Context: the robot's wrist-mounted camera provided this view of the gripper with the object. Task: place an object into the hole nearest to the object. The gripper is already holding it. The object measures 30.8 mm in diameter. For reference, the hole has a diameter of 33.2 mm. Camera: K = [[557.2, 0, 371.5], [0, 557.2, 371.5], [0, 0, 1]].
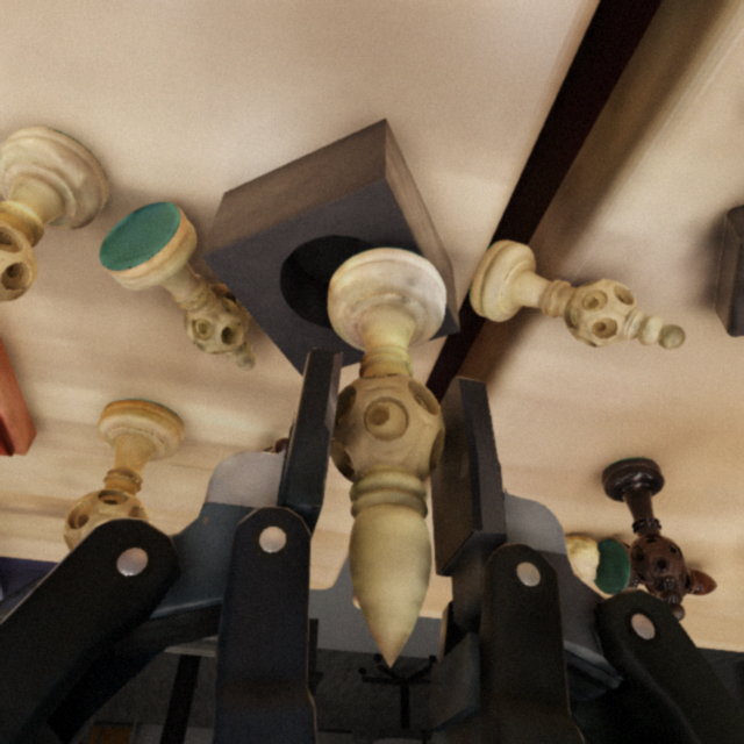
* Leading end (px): (386, 293)
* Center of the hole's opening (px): (340, 286)
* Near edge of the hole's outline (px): (340, 235)
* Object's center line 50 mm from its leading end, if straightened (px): (385, 451)
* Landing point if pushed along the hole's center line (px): (386, 279)

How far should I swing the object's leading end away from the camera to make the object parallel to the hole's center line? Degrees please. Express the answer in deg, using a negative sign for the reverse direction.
0
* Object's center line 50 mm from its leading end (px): (385, 452)

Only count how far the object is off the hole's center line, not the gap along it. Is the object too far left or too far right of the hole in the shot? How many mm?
Right, 12.7 mm

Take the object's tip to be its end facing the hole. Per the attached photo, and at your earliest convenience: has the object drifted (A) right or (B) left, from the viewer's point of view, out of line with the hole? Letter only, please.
A

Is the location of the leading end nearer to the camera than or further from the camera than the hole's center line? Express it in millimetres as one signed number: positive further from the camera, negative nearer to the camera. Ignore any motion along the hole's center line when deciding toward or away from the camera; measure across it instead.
-3.3
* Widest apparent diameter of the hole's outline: 121 px
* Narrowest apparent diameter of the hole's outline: 94 px
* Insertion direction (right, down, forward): [0.02, -0.74, 0.67]
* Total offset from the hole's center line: 13.1 mm
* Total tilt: 0°
